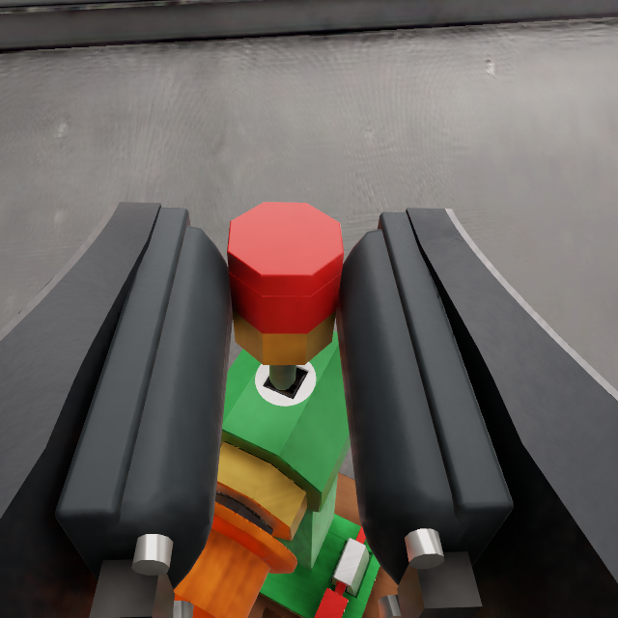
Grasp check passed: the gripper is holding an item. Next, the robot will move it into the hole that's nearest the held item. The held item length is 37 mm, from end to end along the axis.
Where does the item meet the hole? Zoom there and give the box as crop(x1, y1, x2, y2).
crop(160, 280, 410, 530)
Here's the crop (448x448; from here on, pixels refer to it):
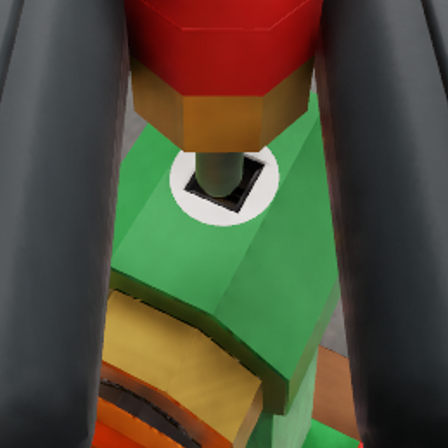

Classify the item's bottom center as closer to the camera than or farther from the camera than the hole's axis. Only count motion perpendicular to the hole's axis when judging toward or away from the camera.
Closer

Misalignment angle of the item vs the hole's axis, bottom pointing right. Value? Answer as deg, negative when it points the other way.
-3

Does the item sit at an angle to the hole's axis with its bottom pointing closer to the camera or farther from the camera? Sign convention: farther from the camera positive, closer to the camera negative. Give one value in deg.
-4

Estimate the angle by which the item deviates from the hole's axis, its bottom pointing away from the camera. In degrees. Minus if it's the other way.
-4

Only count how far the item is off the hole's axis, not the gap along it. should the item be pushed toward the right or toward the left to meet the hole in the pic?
toward the right

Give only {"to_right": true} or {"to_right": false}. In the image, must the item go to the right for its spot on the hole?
{"to_right": true}

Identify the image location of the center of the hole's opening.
(224, 176)

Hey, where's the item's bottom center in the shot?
(218, 184)

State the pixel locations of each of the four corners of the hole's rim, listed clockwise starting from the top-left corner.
(213, 144), (262, 164), (236, 209), (186, 187)

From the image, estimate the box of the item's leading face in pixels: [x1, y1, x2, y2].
[197, 166, 239, 202]

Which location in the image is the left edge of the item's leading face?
(197, 185)

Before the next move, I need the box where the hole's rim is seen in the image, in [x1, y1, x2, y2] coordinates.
[186, 144, 262, 209]

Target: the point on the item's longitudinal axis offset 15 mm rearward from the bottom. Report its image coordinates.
(220, 97)

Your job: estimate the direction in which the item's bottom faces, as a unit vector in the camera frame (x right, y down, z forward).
[-0.05, 0.67, 0.74]

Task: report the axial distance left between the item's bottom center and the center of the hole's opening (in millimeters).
7.7

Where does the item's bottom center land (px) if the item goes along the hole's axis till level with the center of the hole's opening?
(221, 217)
